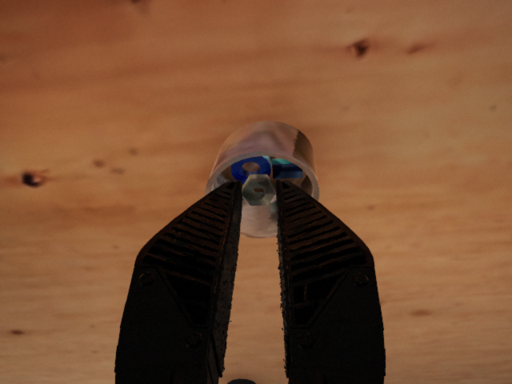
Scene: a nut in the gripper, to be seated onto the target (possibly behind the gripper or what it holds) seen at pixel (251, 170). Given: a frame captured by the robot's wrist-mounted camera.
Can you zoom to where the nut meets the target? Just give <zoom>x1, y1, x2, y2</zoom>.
<zoom>200, 120, 300, 220</zoom>
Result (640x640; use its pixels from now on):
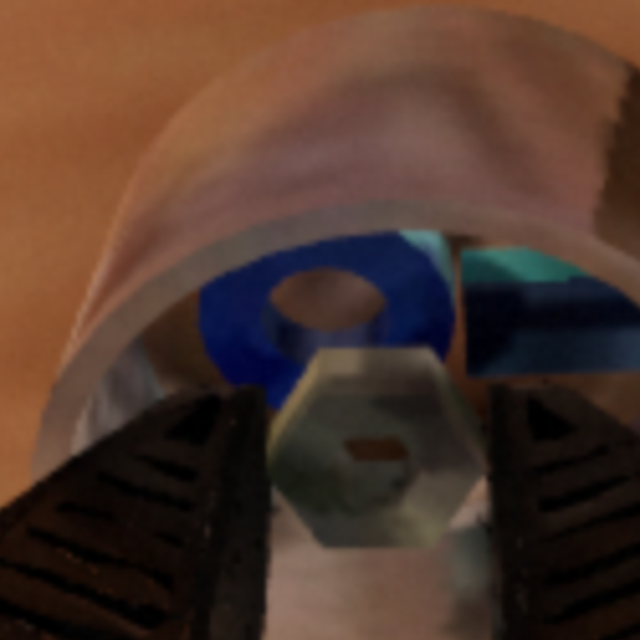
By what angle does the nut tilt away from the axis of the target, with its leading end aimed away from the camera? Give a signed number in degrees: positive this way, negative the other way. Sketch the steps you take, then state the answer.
If it were straight, the nut would be seen about 40° from end-on
It's seen about 35° from end-on
Its rear end leans 40 - 35 = 5° toward the camera, so its leading end points away from the camera
Final answer: 5
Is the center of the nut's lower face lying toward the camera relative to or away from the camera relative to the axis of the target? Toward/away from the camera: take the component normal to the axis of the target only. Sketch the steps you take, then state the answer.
Leading end at (377, 425), target at (326, 321)
Gap along the axis ≈ 7.0 mm
Pushed straight on, it lands at (378, 353)
Its miss has a component of 31.1 px away from the camera
Scale that way ≈ 12.72 px/mm
Offset = 31.1 / 12.72 = 2.4 mm
Final answer: Away
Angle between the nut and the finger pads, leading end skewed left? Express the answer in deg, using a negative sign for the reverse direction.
0
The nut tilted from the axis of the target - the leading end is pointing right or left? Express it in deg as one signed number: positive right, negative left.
2
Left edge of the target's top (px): (197, 317)
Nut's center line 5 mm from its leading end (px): (374, 473)
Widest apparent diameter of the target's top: 258 px
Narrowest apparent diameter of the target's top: 203 px
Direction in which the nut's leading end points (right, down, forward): [0.04, -0.58, 0.81]
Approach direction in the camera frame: [0.01, -0.65, 0.76]
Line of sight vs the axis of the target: 38°
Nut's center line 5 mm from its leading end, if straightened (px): (377, 479)
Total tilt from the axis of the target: 5°
